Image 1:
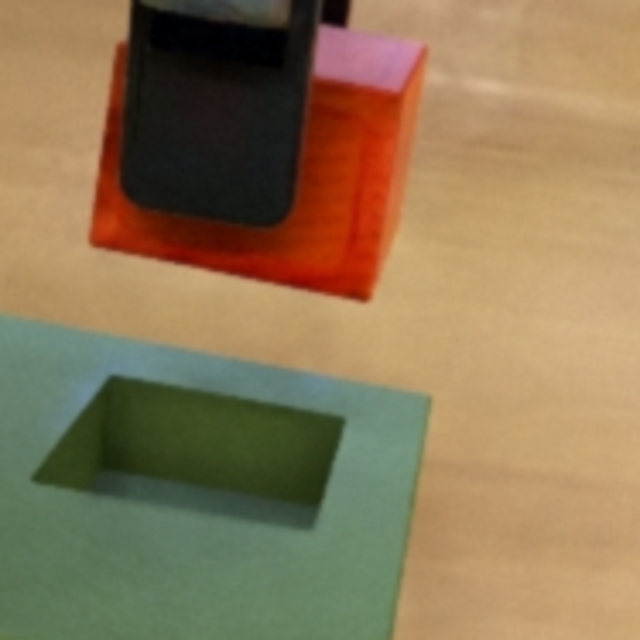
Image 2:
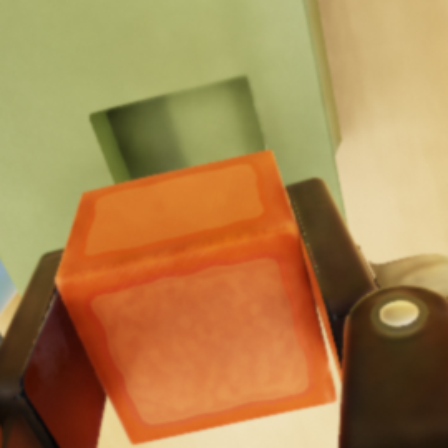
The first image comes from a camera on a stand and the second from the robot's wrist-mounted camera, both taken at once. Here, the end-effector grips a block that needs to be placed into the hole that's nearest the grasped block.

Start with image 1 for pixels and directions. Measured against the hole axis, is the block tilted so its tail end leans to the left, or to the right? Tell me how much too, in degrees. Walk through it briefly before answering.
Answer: Leading end at [257, 237]
10 mm back along its center line: [266, 170]
If it were straight, that would be at [266, 170]
The difference has a component of 0.4 px to the right
At about 7.21 px/mm, that's 0.4 / 7.21 = 0.1 mm
Its tail end leans asin(0.1 / 10) = 1° that way, so its leading end points to the left
Answer: Right, 1 degree

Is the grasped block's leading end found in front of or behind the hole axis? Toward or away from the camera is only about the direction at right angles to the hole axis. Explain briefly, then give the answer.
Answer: Image 1: leading end at [257, 237], hole at [202, 446]
Image 2: leading end at [201, 250], hole at [190, 167]
Let g be the gap along the axis, d the offset away from image 1's camera, and s the offset to the right in image 1
s ≈ 3.6 mm
In image 1 it looks 30.8 mm out along the axis: 0.89 g + 0.46 d = 30.8
In image 2 it looks 2.4 mm across the axis (right is positive): 0.9 d + 0.43 s = 2.4
Solving: g = 34.1 mm, d = 0.9 mm
Answer: Behind

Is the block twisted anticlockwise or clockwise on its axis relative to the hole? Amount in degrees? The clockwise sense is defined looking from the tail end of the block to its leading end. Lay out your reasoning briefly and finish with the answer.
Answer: Across its leading end, its midline runs from [126, 209] to [385, 264]
Matched to the hole, that would run from [125, 210] to [385, 263]
So it's rolled about 1° clockwise
Answer: Clockwise, 1 degree

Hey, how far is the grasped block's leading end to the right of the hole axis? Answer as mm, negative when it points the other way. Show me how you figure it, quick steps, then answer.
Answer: Leading end at [257, 237], hole at [202, 446]
Gap along the axis ≈ 34.2 mm
Pushed straight in, it lands at [227, 446]
Its miss has a component of 24.4 px to the right
Scale that way ≈ 6.73 px/mm
Offset = 24.4 / 6.73 = 3.6 mm
Answer: 3.6
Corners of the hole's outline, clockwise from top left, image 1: [107, 372], [346, 417], [312, 532], [28, 482]
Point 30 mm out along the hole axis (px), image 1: [227, 262]
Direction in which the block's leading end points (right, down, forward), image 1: [-0.22, 0.91, 0.35]
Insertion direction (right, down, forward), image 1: [-0.22, 0.91, 0.36]
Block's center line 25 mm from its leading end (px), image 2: [204, 331]
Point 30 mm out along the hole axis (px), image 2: [189, 227]
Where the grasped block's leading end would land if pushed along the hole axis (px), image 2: [199, 178]
